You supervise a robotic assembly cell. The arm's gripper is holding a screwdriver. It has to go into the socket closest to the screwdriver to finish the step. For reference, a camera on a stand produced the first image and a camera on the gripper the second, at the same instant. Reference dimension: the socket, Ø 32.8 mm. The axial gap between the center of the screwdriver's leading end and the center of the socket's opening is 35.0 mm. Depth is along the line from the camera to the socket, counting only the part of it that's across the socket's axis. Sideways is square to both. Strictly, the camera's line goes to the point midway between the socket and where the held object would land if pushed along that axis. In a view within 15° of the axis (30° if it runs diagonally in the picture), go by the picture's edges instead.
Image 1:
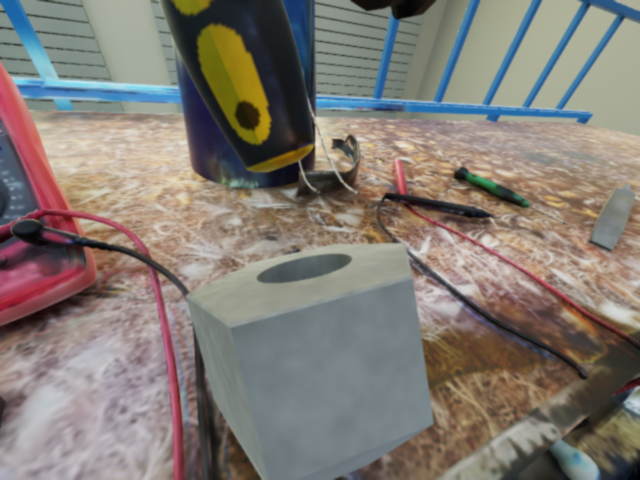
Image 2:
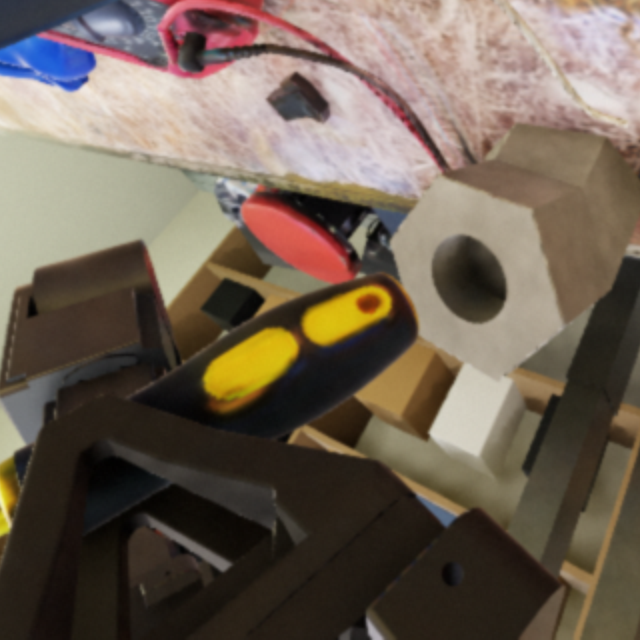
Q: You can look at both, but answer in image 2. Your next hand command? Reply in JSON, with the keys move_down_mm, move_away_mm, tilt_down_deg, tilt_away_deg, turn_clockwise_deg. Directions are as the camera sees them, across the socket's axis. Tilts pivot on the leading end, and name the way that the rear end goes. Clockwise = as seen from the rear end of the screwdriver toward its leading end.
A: {"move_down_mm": 2.3, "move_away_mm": 2.8, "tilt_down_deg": -1, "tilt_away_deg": -17, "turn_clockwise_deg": 0}
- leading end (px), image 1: [284, 165]
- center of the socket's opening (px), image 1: [304, 266]
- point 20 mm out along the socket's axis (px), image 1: [293, 208]
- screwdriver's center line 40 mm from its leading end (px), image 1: [230, 24]
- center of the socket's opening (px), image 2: [467, 279]
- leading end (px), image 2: [402, 304]
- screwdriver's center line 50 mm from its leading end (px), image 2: [245, 388]
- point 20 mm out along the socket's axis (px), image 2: [431, 298]
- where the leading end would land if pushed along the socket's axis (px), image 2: [469, 270]
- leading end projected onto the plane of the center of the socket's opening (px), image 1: [304, 264]
